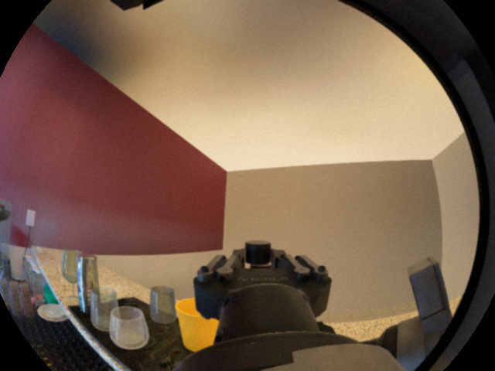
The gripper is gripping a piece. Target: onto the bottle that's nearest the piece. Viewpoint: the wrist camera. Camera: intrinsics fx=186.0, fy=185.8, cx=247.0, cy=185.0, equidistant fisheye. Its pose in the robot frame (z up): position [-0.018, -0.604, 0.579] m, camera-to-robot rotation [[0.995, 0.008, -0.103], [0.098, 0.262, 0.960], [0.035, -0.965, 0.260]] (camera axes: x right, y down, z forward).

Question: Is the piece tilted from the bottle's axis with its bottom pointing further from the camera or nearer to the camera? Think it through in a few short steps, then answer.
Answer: If it were straight, the piece would be seen about 82° from end-on
It's seen about 74° from end-on
Its tail end leans 82 - 74 = 8° nearer to the camera, so its bottom points further from the camera
Final answer: further
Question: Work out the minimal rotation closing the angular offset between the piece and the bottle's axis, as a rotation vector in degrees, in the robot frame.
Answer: [-8, 0, 0]
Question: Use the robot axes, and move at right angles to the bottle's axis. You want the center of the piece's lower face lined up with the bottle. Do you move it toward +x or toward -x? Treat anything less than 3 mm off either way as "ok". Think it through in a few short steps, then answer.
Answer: Move to the right ≈ 4.4 mm, along [1.00, 0.03, 0.00]
Move further from the camera ≈ 10.8 mm, along [-0.03, 1.00, 0.00]
x: 4.4 × 1.0 + 10.8 × -0.03 = 4.1 mm
Final answer: +x
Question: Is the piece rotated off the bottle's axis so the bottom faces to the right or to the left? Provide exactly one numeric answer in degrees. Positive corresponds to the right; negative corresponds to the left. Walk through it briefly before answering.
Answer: Bottom at [257, 261]
20 mm back along its center line: [258, 245]
If it were straight, that would be at [258, 245]
The difference has a component of 0.1 px to the left
At about 0.83 px/mm, that's 0.1 / 0.83 = 0.1 mm
Its tail end leans asin(0.1 / 20) = 0° that way
Final answer: 0
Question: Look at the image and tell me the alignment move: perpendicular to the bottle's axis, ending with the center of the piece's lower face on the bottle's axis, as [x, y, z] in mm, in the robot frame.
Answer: [4.1, 10.9, 0.0]
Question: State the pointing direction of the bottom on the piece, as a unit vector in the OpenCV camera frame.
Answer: [-0.02, 0.99, -0.13]
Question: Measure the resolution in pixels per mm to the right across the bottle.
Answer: 0.8
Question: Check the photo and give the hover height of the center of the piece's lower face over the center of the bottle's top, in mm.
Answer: 6.0 mm
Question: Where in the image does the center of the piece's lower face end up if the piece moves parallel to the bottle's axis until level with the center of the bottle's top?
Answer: [257, 266]
